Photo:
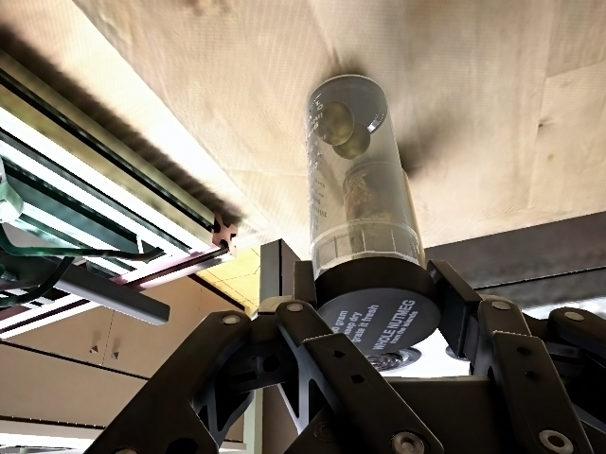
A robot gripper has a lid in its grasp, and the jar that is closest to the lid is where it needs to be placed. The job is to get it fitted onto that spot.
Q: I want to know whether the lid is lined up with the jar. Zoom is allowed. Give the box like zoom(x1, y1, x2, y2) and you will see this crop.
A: zoom(260, 180, 460, 380)
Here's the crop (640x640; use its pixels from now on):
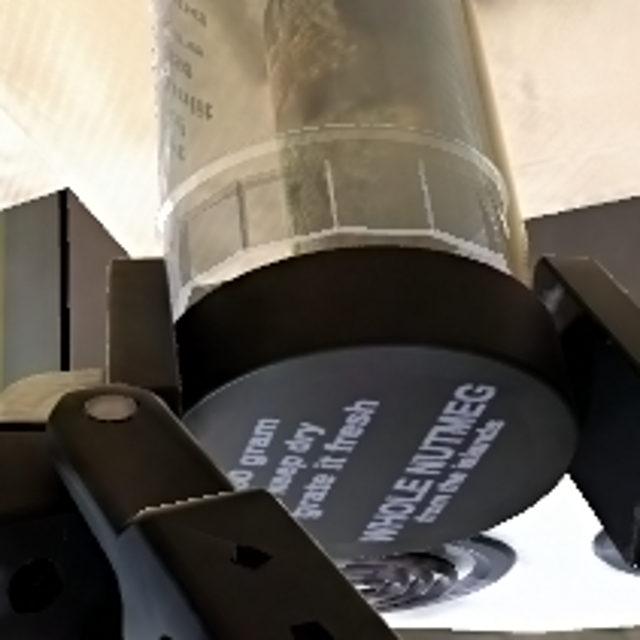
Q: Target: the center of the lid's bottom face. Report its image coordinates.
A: [353, 370]
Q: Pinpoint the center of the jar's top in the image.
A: [342, 309]
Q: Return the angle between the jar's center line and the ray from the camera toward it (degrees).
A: 65.3°
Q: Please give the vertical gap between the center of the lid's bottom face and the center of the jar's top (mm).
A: 8 mm
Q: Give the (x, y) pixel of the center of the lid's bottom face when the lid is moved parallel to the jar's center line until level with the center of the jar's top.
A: [345, 310]
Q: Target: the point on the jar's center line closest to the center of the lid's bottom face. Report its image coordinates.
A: [350, 369]
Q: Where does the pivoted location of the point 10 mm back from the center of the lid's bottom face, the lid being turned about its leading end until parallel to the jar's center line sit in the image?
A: [364, 447]
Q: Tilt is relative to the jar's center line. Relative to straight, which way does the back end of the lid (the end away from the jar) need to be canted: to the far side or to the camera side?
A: Far side
